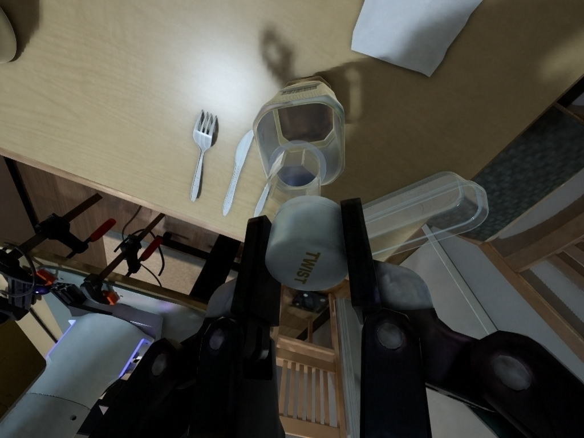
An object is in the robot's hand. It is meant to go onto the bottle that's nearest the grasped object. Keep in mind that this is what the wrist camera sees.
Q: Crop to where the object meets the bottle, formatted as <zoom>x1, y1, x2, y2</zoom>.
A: <zoom>200, 130, 380, 310</zoom>
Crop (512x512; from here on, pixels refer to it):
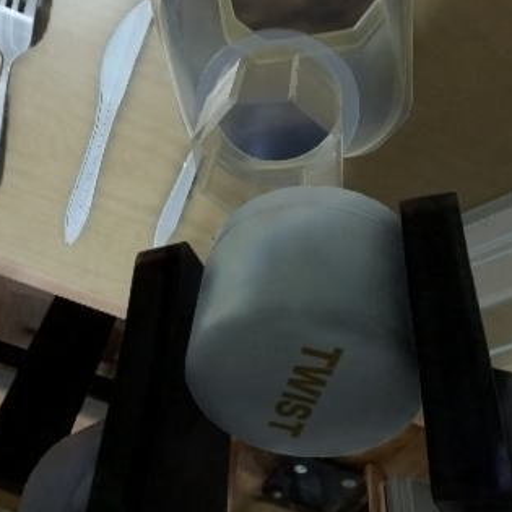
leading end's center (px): (313, 274)
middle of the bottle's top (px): (267, 165)
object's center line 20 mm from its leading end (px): (301, 383)
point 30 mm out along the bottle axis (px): (250, 279)
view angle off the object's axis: 42.3°
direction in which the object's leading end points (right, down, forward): [0.13, -0.64, 0.75]
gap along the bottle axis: 19.8 mm
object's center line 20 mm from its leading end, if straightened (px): (310, 378)
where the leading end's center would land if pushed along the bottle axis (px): (314, 202)
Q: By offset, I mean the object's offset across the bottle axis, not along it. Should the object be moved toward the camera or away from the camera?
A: toward the camera
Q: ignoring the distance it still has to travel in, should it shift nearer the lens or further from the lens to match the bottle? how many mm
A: nearer the lens, 6.6 mm
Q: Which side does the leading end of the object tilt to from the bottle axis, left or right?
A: right
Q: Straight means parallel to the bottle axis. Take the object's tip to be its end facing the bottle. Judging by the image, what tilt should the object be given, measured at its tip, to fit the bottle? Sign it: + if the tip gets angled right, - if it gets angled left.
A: -3.0°
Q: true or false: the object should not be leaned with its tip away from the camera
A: false
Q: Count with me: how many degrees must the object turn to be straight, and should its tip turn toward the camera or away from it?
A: 3.5 degrees, away from the camera.
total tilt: 4.6°
